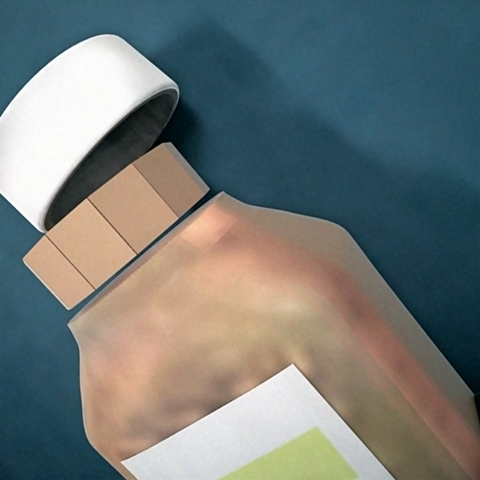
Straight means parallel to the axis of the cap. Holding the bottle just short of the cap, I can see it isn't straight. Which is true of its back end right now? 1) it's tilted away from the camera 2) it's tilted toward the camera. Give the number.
1
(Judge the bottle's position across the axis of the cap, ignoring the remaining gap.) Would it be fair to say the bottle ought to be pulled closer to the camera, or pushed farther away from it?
pushed
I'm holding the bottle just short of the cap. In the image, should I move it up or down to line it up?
up
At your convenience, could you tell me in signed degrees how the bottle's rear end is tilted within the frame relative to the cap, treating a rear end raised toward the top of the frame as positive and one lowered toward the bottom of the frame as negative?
-7°
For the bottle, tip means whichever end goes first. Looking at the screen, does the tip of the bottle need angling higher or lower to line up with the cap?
Lower
